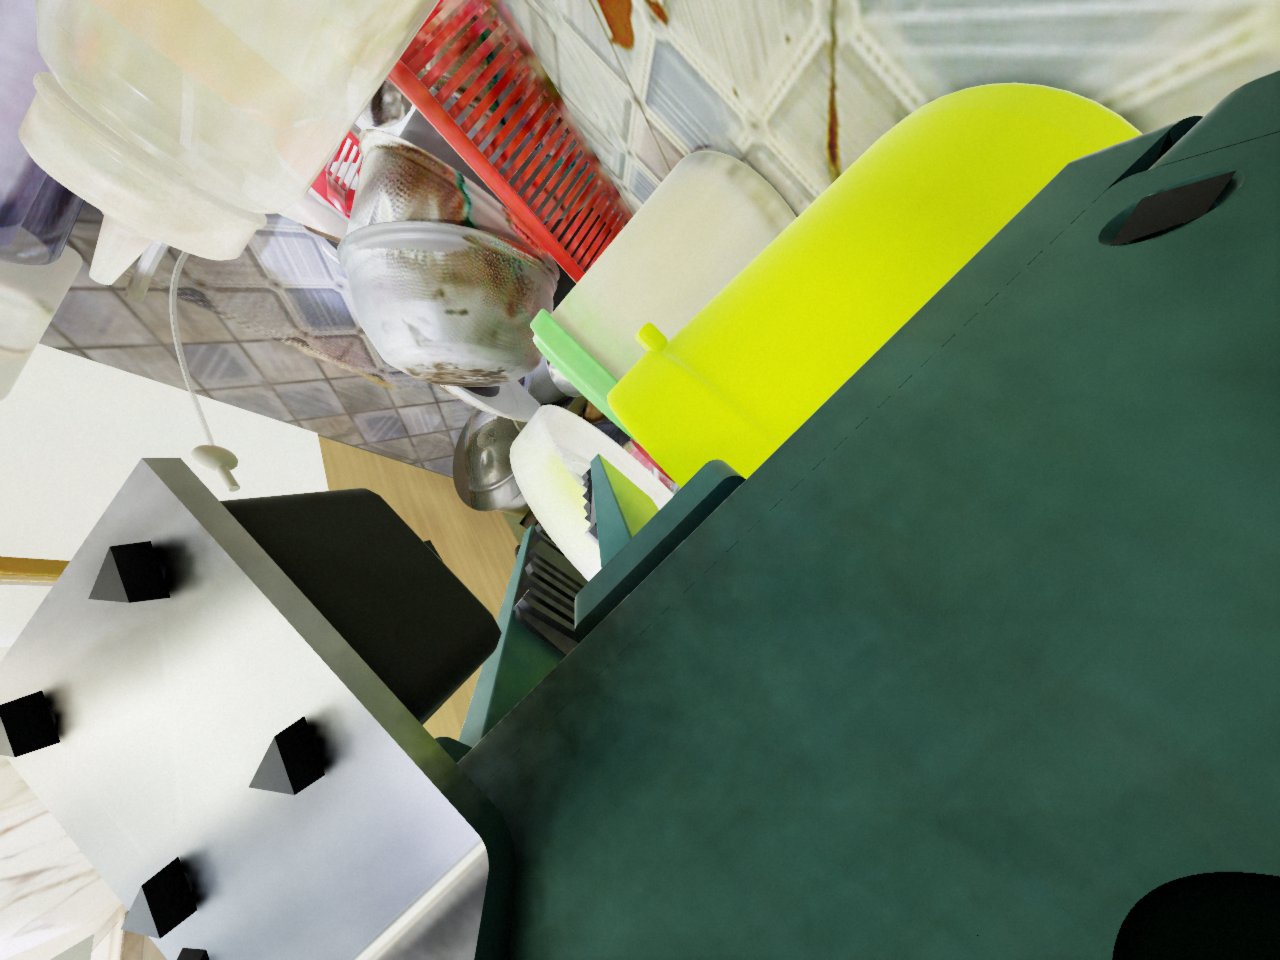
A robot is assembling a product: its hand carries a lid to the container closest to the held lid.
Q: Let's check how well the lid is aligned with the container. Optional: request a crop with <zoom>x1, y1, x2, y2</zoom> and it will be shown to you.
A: <zoom>450, 230, 940, 720</zoom>
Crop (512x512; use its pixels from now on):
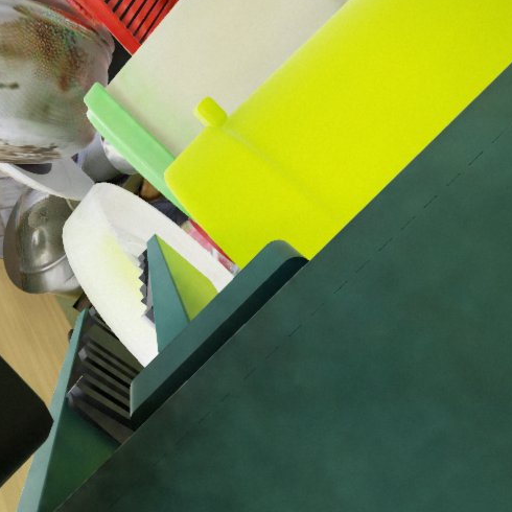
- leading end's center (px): (217, 288)
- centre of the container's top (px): (277, 283)
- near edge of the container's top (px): (274, 303)
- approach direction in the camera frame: [0.68, -0.71, -0.16]
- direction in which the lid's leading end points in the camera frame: [0.69, -0.71, -0.17]
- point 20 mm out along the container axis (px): (242, 319)
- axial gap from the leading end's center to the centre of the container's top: 19 mm
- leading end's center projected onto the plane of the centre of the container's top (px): (249, 255)
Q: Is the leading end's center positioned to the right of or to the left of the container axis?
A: left
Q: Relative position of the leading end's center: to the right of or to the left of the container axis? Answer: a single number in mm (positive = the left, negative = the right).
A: 16
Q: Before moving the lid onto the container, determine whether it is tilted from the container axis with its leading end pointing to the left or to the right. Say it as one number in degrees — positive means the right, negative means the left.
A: 0
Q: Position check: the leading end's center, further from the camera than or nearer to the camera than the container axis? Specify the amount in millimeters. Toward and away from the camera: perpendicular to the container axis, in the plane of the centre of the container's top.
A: Hard to tell from this view: probably between 10 mm nearer and 11 mm further. A closer look or another angle would help.
